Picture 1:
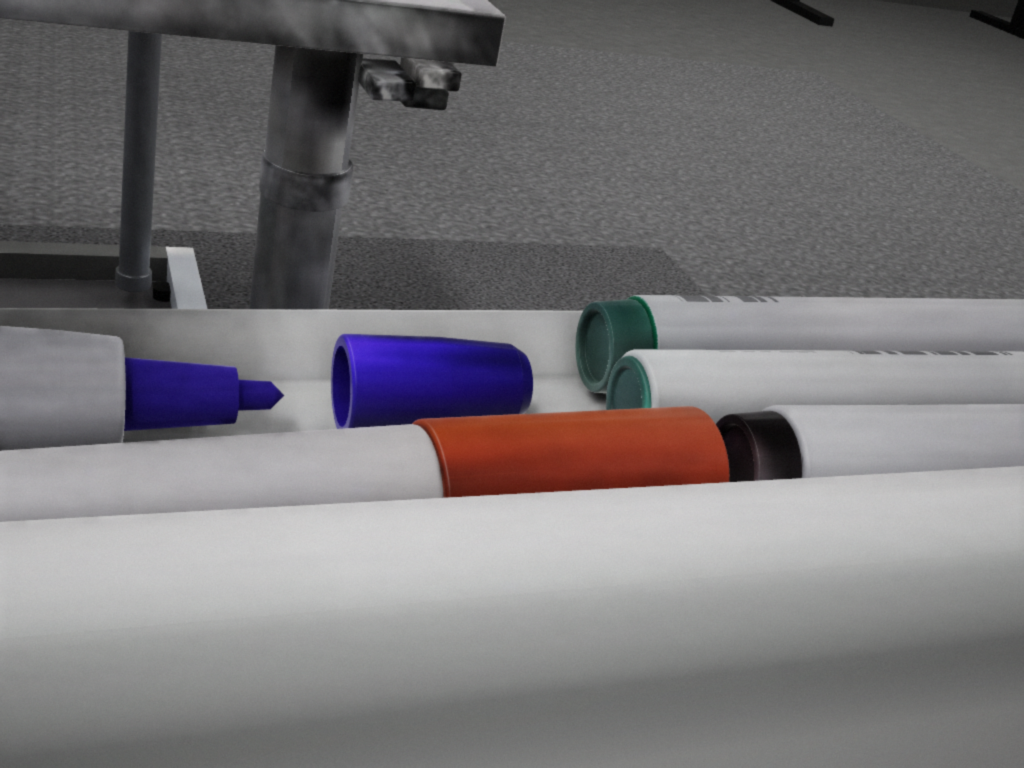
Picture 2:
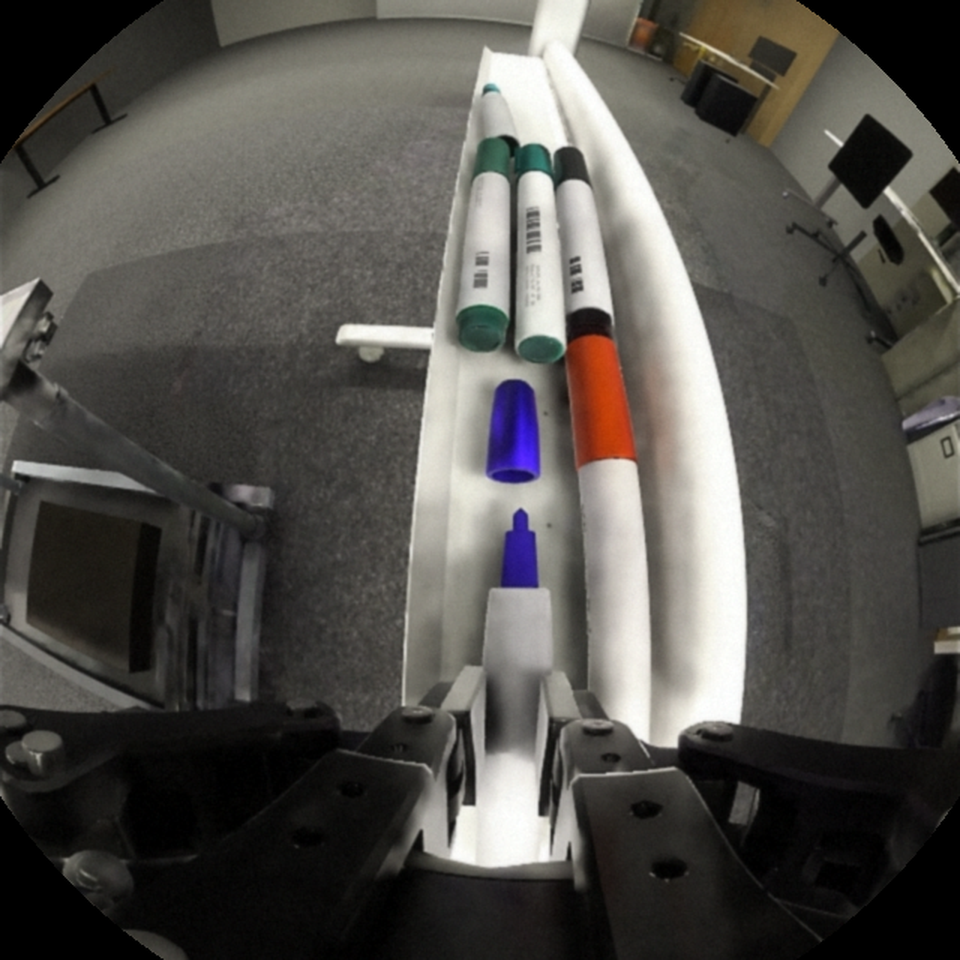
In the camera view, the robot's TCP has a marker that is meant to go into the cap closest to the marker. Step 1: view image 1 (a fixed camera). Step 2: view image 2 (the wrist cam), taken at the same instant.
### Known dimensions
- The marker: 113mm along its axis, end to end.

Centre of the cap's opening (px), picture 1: [341, 386]
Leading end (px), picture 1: [284, 395]
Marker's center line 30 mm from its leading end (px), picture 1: [57, 393]
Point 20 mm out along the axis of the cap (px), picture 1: [200, 388]
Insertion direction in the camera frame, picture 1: [0.93, -0.02, 0.35]
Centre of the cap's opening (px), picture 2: [512, 476]
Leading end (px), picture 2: [520, 507]
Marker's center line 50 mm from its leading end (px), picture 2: [516, 694]
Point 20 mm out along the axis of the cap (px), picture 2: [511, 548]
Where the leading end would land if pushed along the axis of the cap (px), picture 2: [521, 476]
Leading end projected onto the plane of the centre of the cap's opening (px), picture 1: [344, 394]
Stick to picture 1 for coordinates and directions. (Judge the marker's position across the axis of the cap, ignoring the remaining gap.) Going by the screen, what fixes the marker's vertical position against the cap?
Bring it higher
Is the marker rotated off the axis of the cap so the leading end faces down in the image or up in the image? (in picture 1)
Down
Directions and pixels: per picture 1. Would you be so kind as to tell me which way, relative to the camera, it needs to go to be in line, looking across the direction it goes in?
Away from the camera
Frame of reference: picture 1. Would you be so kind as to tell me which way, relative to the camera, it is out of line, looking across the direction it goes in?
Toward the camera
